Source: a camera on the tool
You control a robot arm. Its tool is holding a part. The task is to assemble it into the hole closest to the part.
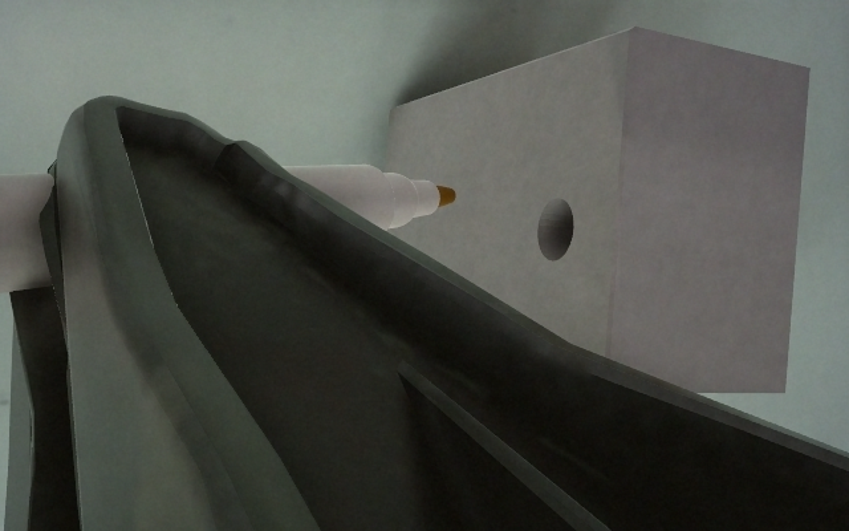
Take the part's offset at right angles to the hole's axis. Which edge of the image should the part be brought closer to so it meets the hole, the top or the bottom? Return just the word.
bottom

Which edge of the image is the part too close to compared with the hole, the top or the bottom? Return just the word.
top

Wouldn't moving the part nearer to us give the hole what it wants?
Yes

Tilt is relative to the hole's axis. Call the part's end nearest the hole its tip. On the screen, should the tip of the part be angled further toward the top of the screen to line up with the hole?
No

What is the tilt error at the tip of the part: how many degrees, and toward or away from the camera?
28° away from the camera

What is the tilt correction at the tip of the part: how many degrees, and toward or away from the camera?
28° toward the camera

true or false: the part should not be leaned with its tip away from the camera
true
